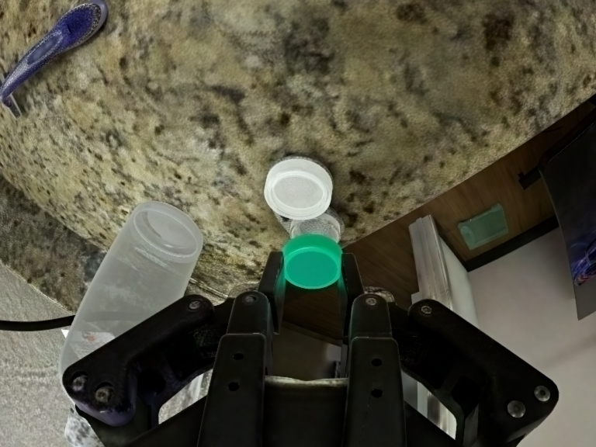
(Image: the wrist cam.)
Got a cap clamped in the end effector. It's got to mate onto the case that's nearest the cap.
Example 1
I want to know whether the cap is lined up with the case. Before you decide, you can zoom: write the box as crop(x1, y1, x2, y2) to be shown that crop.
crop(240, 180, 350, 290)
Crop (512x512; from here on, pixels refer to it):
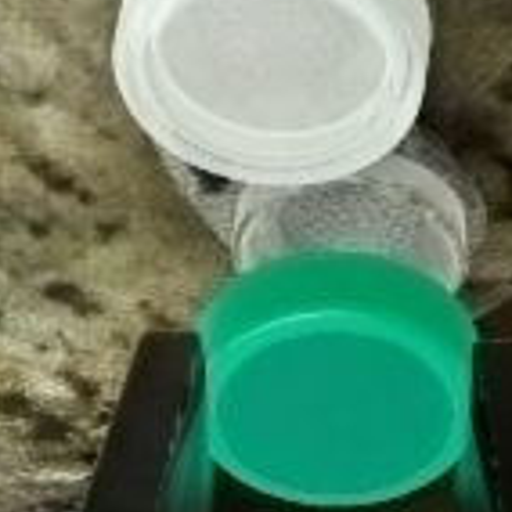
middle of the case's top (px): [347, 262]
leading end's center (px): [335, 361]
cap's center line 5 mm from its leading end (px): [335, 394]
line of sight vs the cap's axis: 44°
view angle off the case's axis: 51°
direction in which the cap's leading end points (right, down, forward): [0.06, -0.59, 0.80]
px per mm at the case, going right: 8.6
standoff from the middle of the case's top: 15 mm
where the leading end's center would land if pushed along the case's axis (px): [346, 253]
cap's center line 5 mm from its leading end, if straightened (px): [331, 400]
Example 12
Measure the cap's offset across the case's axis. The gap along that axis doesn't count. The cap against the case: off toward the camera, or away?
toward the camera
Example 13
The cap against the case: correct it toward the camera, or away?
away
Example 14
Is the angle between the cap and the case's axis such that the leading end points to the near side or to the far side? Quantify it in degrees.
far side, 12°
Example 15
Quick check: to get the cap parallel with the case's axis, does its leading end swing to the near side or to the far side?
near side
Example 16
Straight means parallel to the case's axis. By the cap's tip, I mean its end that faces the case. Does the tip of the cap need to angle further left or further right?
Further right
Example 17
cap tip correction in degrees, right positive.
3
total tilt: 13°
